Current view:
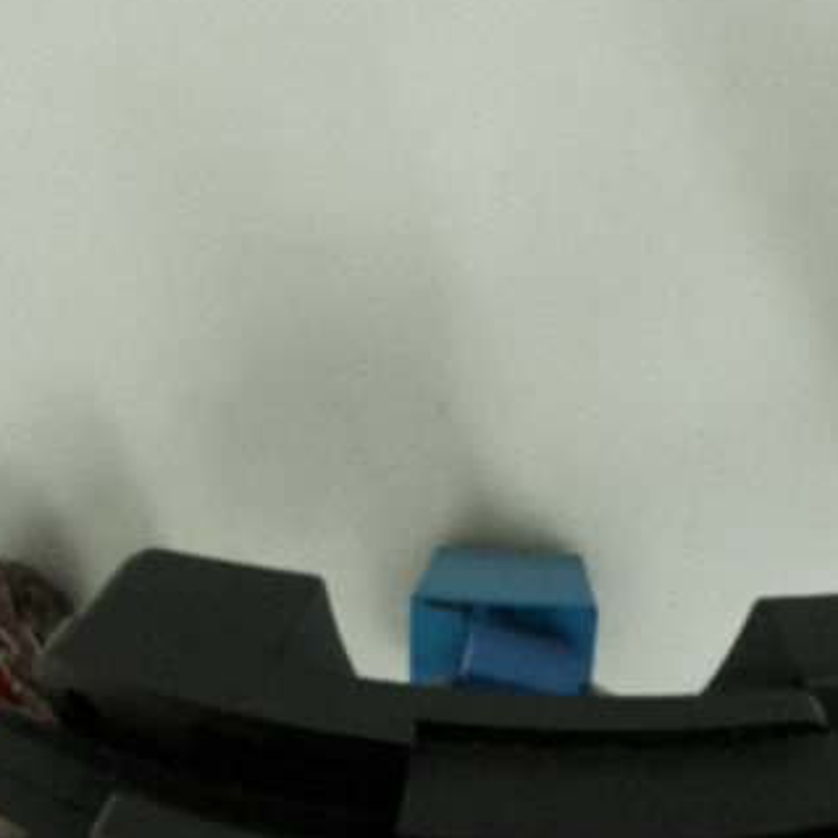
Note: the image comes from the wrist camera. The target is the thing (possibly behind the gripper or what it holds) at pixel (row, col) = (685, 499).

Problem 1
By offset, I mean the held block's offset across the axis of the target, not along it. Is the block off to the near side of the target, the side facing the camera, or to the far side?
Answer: near
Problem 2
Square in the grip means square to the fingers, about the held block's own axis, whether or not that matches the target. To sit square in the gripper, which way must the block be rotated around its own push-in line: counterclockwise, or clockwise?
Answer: It must be rotated counterclockwise, by 11.5 degrees.
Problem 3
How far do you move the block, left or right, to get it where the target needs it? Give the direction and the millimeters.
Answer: 4.2 mm left
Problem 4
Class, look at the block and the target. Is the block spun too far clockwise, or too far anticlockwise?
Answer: clockwise
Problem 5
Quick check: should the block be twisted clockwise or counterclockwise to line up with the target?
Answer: counterclockwise
